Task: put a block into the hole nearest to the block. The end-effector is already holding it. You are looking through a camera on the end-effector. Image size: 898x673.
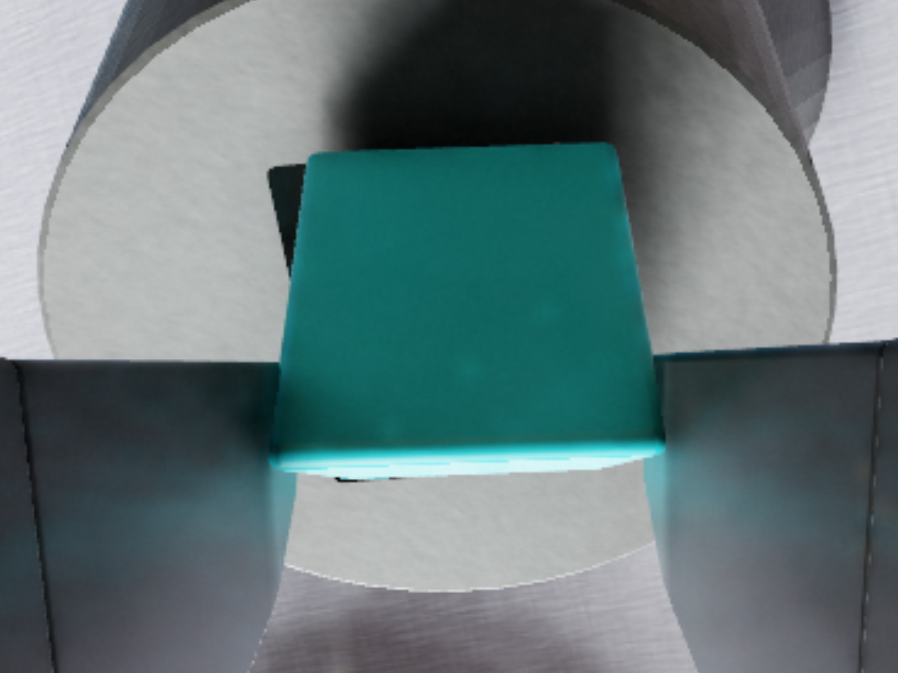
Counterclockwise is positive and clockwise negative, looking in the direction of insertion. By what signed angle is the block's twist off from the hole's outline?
-4°
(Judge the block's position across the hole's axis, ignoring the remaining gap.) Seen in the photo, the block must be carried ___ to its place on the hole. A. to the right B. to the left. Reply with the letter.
B
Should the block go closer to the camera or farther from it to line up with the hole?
Farther
